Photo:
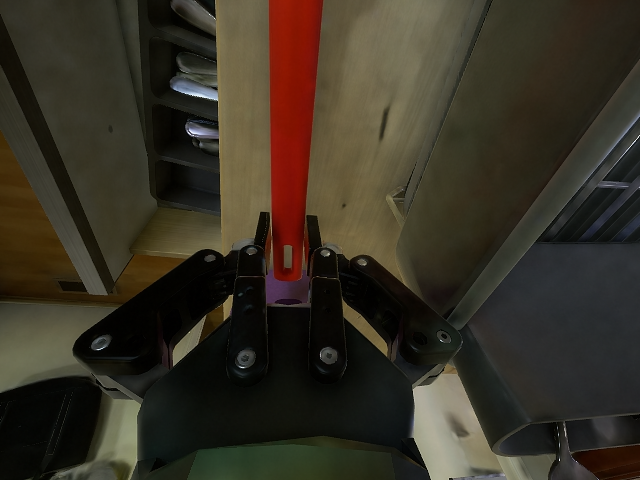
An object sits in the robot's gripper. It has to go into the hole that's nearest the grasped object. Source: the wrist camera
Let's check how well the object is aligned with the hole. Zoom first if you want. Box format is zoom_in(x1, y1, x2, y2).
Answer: zoom_in(190, 160, 370, 340)
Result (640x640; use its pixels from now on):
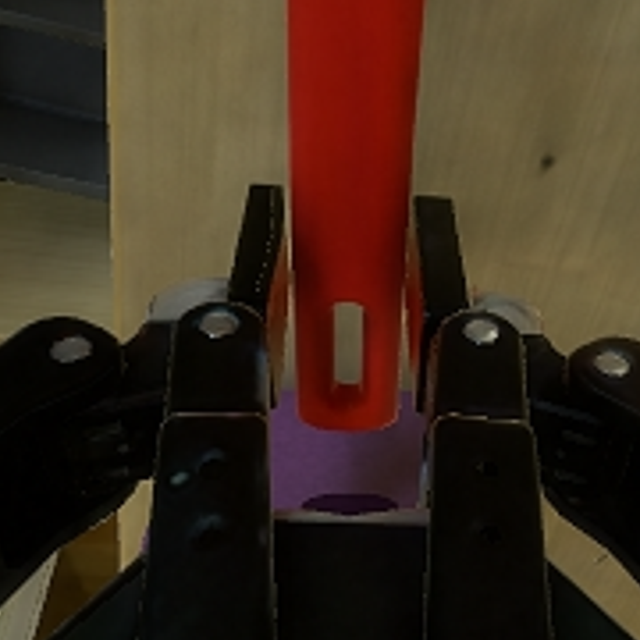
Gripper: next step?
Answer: Tilt the object's back end 3.3° left, pivoting on its leading end. Shift the object 1 mm left and 1 mm farther from the camera. Then slide it straight in.
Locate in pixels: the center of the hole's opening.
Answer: (348, 511)
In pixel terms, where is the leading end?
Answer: (347, 421)
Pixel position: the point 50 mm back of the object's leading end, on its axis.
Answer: (353, 235)
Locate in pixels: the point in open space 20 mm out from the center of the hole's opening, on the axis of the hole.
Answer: (345, 456)
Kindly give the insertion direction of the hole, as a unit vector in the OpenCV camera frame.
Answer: [-0.04, 0.77, 0.64]
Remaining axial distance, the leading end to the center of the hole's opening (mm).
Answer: 32 mm
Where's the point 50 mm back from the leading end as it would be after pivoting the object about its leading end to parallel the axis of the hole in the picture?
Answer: (336, 235)
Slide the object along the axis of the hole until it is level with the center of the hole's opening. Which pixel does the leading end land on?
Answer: (352, 512)
